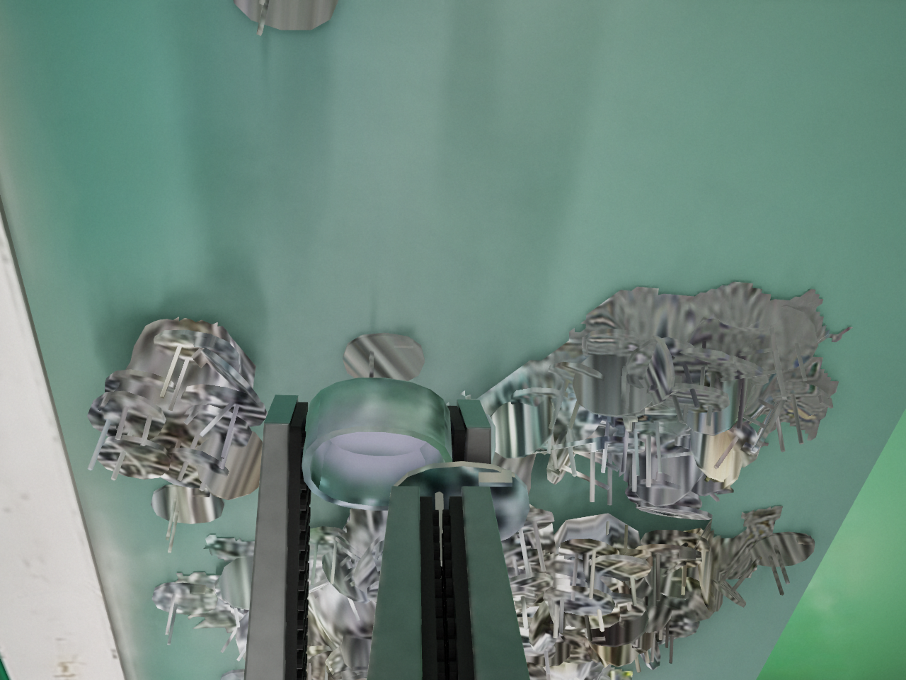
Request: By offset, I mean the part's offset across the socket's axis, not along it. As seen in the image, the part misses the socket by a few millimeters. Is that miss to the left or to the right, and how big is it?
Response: To the right, 14 mm
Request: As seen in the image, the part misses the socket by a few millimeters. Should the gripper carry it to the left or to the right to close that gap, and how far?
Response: To the left, 14 mm
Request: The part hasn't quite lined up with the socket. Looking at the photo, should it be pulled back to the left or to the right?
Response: It should be pulled back to the left.
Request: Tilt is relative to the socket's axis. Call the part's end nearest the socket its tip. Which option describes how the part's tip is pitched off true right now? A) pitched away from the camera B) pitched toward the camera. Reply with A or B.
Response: A
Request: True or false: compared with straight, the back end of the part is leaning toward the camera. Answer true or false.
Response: true
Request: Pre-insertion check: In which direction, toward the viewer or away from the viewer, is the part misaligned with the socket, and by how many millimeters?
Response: Toward the viewer, 2 mm
